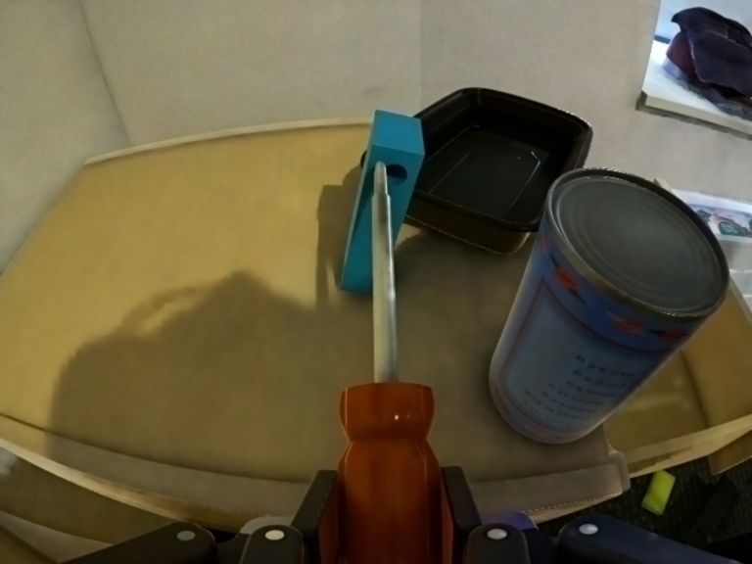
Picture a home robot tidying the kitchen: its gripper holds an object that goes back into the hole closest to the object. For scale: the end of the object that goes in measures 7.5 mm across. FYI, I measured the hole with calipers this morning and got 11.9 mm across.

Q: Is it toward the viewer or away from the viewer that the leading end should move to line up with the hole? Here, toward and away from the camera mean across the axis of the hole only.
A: away
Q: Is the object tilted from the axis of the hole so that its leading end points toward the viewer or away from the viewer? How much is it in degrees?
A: toward, 12°
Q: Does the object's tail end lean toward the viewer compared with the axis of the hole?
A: no
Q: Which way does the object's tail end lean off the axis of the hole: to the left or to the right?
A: right
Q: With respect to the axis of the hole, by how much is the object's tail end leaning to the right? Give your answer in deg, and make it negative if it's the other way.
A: 3
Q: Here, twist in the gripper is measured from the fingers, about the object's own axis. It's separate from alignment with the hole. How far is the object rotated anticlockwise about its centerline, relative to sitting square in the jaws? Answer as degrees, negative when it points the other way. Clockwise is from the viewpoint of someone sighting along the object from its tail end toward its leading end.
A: -9
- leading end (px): (379, 161)
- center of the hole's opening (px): (394, 175)
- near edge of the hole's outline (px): (395, 164)
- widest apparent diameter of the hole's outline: 26 px
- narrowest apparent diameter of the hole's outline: 21 px
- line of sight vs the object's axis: 43°
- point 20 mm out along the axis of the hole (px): (394, 200)
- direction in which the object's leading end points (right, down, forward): [-0.02, -0.87, 0.49]
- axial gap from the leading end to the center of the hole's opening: 4 mm
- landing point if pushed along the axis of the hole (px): (380, 157)
